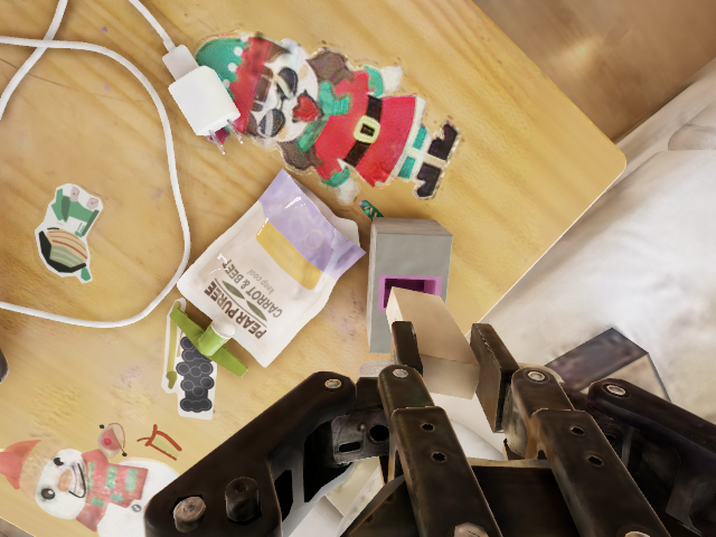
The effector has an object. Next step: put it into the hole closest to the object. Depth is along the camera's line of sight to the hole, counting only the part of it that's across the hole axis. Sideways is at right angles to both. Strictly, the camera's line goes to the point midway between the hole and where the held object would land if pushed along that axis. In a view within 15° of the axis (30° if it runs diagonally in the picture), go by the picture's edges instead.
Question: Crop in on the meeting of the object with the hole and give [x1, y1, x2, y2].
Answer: [290, 220, 470, 400]
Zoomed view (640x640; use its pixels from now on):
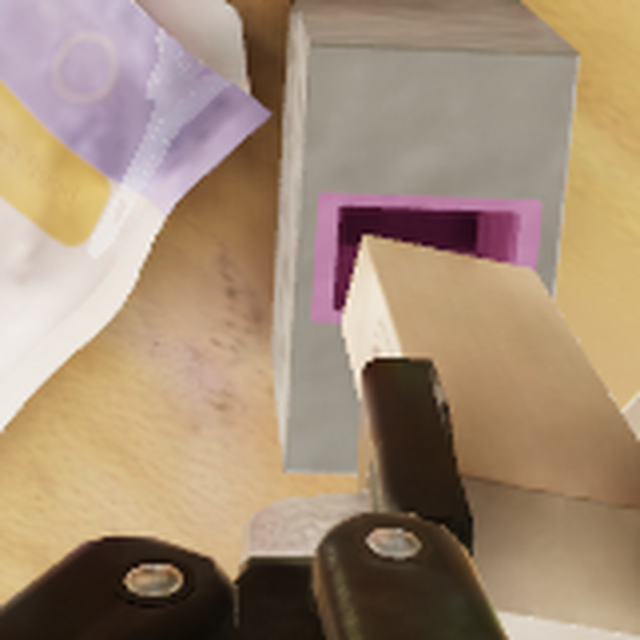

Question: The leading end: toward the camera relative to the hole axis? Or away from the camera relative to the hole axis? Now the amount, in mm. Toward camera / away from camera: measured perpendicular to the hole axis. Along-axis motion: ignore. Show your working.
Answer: Leading end at [437, 296], hole at [425, 262]
Gap along the axis ≈ 32.2 mm
Pushed straight in, it lands at [409, 227]
Its miss has a component of 38.4 px toward the camera
Scale that way ≈ 5.9 px/mm
Offset = 38.4 / 5.9 = 6.5 mm
Answer: 6.5 mm toward

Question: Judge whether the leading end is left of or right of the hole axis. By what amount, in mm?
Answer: 0.3 mm left

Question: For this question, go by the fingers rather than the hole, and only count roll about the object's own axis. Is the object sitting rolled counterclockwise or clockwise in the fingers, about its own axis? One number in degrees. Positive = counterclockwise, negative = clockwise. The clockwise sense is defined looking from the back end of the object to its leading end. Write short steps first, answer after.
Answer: Across its leading end, its midline runs from [351, 279] to [522, 313]
Square in the fingers, that would run from [349, 295] to [525, 297]
So it's rolled about 11° clockwise
Answer: -11

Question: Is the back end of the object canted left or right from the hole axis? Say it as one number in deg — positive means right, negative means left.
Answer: 0

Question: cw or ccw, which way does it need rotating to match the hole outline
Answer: ccw

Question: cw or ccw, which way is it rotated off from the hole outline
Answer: cw

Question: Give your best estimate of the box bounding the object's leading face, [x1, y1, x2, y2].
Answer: [340, 233, 534, 357]

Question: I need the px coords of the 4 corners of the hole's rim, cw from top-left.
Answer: [339, 205], [520, 212], [510, 317], [332, 311]

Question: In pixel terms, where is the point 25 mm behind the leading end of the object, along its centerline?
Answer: [465, 363]

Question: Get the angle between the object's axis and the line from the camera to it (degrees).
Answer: 21
